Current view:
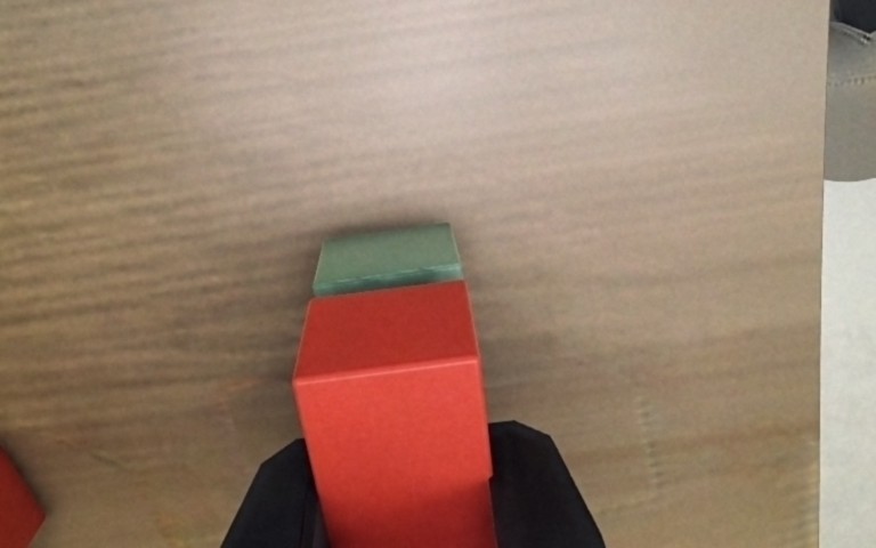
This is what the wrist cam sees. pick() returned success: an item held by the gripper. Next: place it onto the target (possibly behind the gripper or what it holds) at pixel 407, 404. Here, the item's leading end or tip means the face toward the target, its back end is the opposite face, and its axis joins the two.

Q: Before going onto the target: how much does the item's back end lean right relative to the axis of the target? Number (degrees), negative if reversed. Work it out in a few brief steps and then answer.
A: Leading end at (408, 418)
20 mm back along its center line: (409, 481)
If it were straight, that would be at (411, 473)
The difference has a component of 1.9 px left
At about 5.5 px/mm, that's 1.9 / 5.5 = 0.3 mm
Its back end leans asin(0.3 / 20) = 1° that way, so its leading end points right
Answer: -1
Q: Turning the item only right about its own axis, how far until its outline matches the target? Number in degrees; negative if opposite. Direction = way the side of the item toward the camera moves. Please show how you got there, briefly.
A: Across its leading end, its midline runs from (335, 427) to (480, 409)
Matched to the target, that would run from (335, 427) to (480, 408)
So it's rolled about 0°
Answer: 0
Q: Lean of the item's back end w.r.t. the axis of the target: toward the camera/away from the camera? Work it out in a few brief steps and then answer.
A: Leading end at (408, 418)
20 mm back along its center line: (409, 481)
If it were straight, that would be at (411, 473)
The difference has a component of 7.7 px away from the camera
At about 4.7 px/mm, that's 7.7 / 4.7 = 1.6 mm
Its back end leans asin(1.6 / 20) = 5° that way, so its leading end points toward the camera
Answer: Away
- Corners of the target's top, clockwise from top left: (310, 283), (463, 261), (494, 511), (358, 531)
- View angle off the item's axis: 35°
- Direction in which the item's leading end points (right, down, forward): [-0.05, -0.42, 0.91]
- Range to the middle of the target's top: 17.4 cm
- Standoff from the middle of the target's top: 5.7 mm
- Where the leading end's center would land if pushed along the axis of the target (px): (407, 404)
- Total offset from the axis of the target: 0.1 mm
